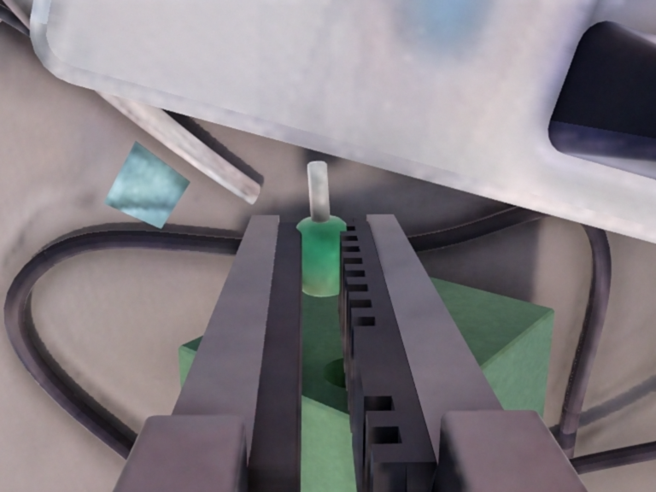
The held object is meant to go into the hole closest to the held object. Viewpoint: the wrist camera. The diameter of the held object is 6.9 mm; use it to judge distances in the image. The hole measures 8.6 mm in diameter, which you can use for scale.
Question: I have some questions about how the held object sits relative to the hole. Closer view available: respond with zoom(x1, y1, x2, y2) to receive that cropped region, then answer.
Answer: zoom(180, 120, 500, 440)
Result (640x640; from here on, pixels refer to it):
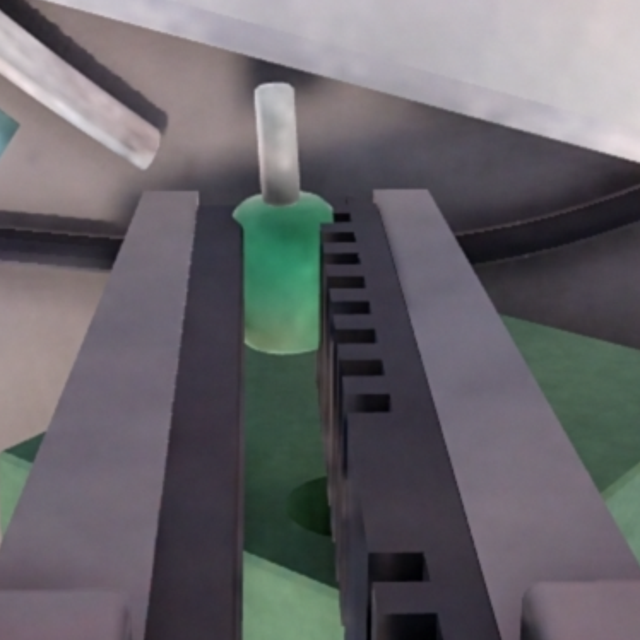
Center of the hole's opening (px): [352, 505]
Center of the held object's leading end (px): [290, 337]
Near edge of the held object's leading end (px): [289, 357]
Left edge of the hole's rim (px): [284, 504]
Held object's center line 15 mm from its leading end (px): [275, 111]
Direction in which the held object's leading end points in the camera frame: [0.06, 0.95, 0.32]
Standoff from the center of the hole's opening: 10 mm
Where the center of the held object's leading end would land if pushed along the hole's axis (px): [290, 474]
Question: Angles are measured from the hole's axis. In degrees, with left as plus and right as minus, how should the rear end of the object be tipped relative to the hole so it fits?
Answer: -4°
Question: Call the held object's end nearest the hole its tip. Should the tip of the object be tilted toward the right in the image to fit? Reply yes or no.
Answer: no
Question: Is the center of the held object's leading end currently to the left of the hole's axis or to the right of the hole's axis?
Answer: Left
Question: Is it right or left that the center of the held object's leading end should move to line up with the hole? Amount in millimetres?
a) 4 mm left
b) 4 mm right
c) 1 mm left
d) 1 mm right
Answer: b
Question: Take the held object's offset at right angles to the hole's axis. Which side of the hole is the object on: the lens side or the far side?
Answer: the far side
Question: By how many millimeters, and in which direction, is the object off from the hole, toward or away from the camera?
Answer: 4 mm away from the camera
